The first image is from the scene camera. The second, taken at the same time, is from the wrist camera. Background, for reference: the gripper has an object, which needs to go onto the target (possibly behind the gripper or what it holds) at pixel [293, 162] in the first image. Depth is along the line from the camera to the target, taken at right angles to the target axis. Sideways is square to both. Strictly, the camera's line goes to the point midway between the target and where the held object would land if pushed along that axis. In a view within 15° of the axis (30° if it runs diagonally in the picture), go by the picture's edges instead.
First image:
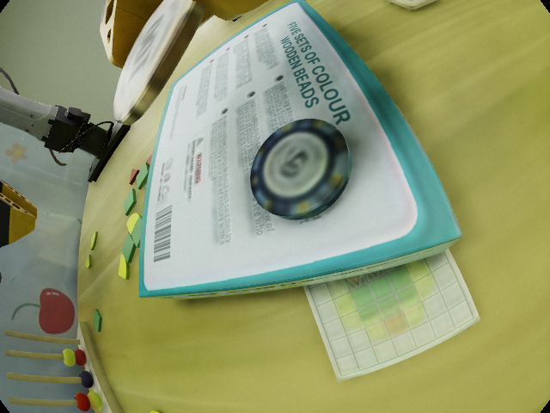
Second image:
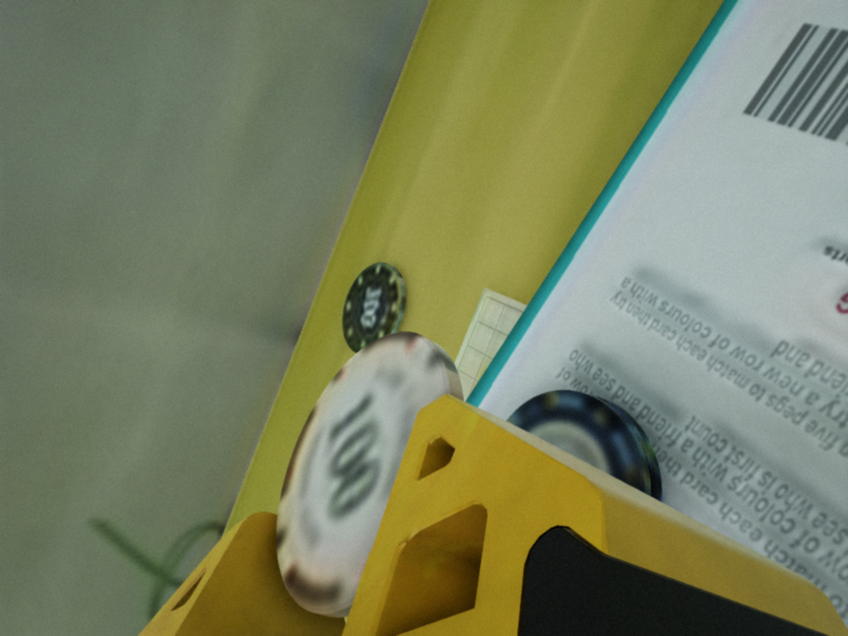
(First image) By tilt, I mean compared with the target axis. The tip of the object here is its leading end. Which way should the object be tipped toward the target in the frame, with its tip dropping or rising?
dropping
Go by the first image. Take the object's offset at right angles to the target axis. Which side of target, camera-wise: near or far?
Far.
